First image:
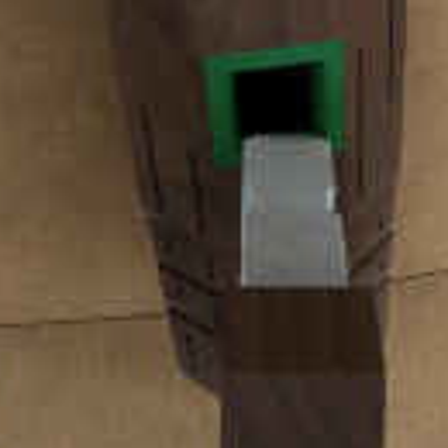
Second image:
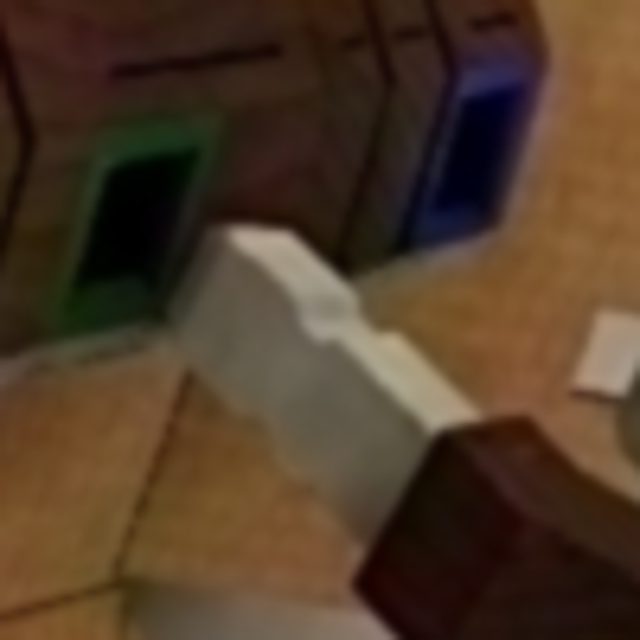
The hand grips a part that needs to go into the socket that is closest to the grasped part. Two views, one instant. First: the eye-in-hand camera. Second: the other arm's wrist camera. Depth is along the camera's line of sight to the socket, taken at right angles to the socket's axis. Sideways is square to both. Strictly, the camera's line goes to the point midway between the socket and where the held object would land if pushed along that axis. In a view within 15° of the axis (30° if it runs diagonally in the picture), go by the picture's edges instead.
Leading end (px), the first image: (283, 157)
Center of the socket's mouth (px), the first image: (277, 106)
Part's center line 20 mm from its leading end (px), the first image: (289, 252)
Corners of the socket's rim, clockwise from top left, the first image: (228, 73), (321, 61), (323, 137), (235, 149)
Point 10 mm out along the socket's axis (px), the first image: (288, 144)
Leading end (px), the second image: (208, 267)
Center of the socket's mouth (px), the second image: (133, 229)
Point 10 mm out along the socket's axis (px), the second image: (203, 279)
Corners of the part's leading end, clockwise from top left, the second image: (205, 220), (258, 219), (211, 312), (157, 316)
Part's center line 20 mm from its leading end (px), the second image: (342, 398)
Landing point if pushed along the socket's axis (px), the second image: (156, 230)
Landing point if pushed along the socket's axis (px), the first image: (275, 129)
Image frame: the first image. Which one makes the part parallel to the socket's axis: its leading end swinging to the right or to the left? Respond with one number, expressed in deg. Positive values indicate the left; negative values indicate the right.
+7.4
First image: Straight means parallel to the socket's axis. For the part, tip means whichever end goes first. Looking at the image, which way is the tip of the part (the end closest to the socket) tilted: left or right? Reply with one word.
right
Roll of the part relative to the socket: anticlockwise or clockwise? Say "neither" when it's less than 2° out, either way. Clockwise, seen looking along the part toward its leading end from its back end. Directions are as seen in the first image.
Clockwise
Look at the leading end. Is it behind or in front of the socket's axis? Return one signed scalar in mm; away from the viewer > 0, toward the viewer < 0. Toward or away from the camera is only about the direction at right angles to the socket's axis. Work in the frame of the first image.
+4.0
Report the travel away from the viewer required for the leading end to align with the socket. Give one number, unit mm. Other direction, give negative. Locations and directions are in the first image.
-4.0
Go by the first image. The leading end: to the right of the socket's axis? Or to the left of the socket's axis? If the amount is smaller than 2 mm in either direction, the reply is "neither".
neither
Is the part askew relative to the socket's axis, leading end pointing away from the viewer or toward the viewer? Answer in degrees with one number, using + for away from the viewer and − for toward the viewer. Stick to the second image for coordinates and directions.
-3.2
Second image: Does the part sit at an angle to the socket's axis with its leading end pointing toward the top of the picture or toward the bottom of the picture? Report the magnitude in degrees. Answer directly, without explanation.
Up, 6.7°
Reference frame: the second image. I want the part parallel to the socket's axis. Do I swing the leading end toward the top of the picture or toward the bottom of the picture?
Down
